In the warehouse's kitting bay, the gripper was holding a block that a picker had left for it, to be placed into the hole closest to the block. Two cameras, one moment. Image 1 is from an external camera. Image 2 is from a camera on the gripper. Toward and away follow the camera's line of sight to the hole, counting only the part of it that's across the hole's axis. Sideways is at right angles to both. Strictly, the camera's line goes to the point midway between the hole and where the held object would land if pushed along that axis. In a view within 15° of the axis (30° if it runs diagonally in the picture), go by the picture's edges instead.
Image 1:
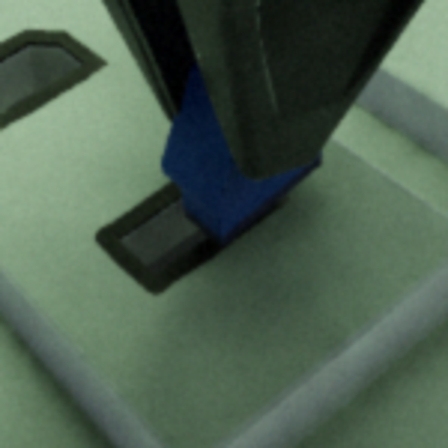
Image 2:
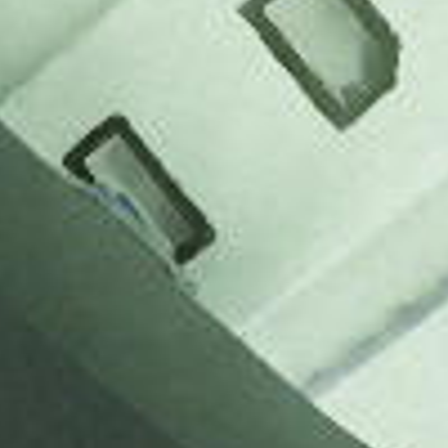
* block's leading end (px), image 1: (253, 190)
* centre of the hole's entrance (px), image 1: (190, 217)
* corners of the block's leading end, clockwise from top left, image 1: (183, 215), (282, 136), (322, 164), (221, 247)
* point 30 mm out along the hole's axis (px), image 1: (191, 55)
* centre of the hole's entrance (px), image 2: (137, 197)
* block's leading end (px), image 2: (144, 255)
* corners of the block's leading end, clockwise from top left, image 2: (92, 219), (124, 192), (198, 292), (165, 318)
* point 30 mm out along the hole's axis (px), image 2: (73, 228)
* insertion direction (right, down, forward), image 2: [0.26, 0.01, 0.96]
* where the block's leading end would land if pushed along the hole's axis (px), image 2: (150, 251)
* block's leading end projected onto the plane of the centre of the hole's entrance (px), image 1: (252, 205)
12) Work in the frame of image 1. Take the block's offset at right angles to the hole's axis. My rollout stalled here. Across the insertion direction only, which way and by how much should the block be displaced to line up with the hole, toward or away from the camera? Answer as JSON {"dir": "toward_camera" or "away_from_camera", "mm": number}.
{"dir": "toward_camera", "mm": 3.0}
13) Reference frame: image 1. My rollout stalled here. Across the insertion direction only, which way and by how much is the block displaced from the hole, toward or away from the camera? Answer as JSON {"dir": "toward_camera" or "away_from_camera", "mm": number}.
{"dir": "away_from_camera", "mm": 3.0}
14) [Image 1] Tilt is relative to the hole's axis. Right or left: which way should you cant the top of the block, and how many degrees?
Right, 3.8 degrees
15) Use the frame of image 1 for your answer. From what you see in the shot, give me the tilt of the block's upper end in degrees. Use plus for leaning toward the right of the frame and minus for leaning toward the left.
-3.8°
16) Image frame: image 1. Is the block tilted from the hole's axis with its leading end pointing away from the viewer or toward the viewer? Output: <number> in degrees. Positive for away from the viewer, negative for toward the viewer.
5.0
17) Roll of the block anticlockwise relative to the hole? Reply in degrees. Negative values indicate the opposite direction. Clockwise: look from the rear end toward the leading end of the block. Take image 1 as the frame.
0.7
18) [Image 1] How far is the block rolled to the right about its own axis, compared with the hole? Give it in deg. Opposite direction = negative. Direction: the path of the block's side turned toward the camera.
0.7
